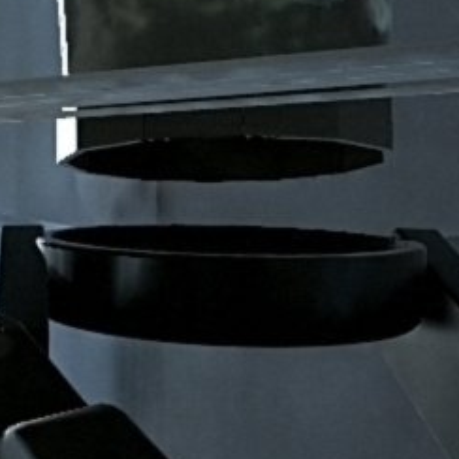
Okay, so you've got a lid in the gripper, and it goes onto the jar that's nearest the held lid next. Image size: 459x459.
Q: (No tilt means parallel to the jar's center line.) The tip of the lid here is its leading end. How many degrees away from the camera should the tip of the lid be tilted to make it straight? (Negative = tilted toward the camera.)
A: 8°
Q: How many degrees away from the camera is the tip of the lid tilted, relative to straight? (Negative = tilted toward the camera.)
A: -8°
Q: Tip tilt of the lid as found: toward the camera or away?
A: As found, the tip is tilted 8° toward the camera.
